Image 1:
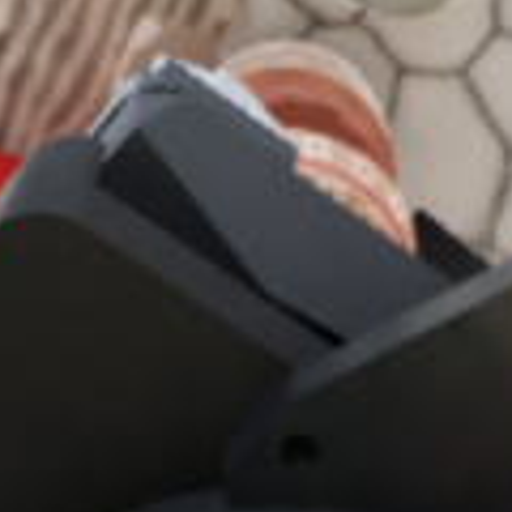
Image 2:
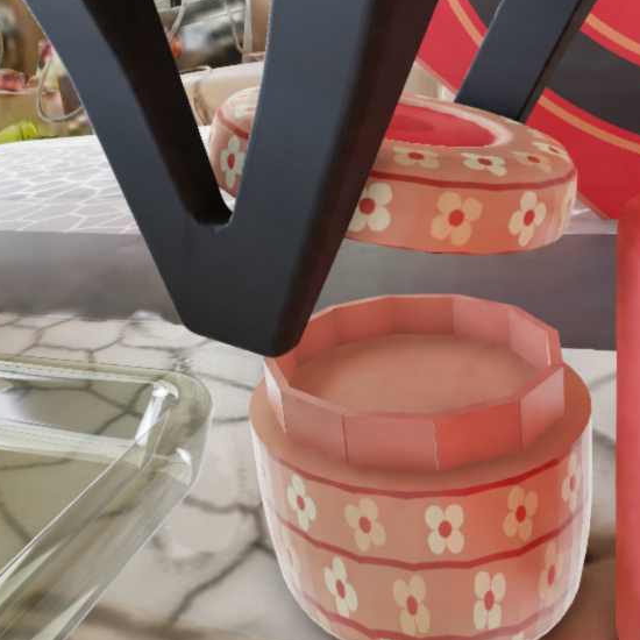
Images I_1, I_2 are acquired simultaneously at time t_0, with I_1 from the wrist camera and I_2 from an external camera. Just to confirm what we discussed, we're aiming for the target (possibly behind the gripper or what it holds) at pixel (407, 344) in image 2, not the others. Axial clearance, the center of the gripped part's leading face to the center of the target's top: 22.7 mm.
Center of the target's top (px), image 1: (283, 190)
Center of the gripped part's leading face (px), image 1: (284, 236)
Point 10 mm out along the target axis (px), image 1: (282, 213)
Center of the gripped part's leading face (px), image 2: (381, 183)
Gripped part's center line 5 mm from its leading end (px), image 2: (388, 145)
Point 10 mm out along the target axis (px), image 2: (401, 275)
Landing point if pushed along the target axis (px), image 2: (394, 344)
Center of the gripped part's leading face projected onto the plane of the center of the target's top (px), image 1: (286, 183)

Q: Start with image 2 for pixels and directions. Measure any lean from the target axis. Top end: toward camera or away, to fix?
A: away

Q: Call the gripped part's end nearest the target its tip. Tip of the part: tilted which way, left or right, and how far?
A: 15° to the left

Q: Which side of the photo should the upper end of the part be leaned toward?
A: The left.
